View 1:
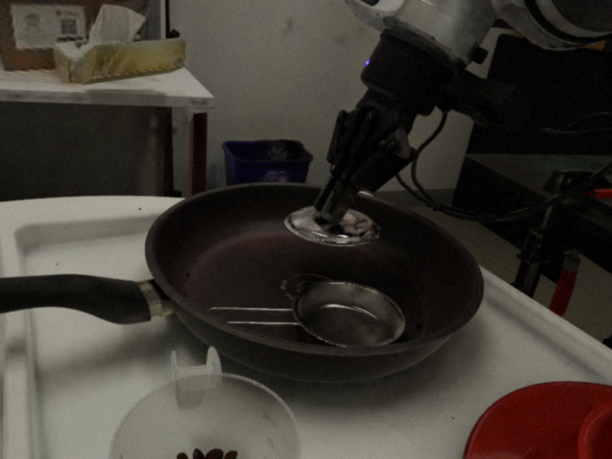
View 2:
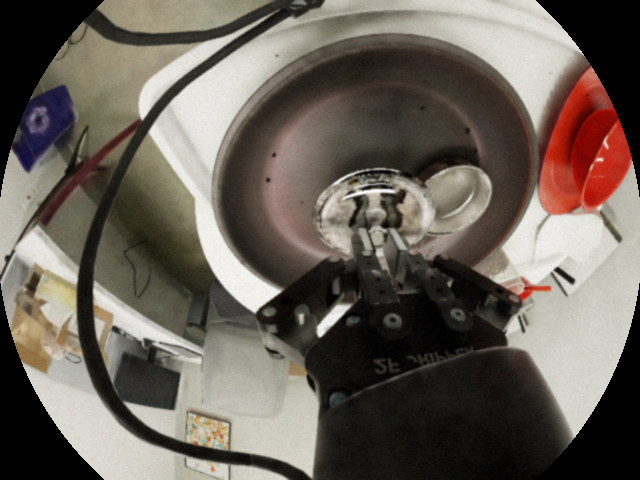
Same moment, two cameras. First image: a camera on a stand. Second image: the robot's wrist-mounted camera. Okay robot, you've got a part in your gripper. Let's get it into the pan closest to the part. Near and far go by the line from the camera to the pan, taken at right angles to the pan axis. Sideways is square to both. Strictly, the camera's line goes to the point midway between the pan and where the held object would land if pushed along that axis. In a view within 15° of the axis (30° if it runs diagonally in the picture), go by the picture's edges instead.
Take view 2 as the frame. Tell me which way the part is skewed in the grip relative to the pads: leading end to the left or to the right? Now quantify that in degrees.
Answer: right, 2 degrees
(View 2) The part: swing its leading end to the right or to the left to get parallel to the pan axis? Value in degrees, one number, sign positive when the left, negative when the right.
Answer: 4
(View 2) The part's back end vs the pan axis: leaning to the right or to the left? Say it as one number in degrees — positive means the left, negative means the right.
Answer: 4
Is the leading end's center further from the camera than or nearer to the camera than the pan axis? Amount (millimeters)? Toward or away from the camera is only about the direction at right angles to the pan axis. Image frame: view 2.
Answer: nearer, 30 mm
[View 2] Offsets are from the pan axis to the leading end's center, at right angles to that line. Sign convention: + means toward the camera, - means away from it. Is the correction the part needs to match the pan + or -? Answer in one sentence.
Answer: The correction is -.
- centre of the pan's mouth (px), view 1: [316, 241]
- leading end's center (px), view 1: [332, 226]
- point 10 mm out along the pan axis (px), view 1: [318, 232]
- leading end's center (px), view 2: [375, 220]
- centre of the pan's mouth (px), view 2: [394, 235]
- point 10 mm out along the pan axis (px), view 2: [397, 243]
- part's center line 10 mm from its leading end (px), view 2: [376, 230]
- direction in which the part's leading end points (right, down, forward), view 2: [0.07, -0.78, 0.63]
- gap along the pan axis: 5 mm
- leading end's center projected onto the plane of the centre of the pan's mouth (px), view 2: [374, 216]
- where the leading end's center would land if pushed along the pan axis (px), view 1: [331, 230]
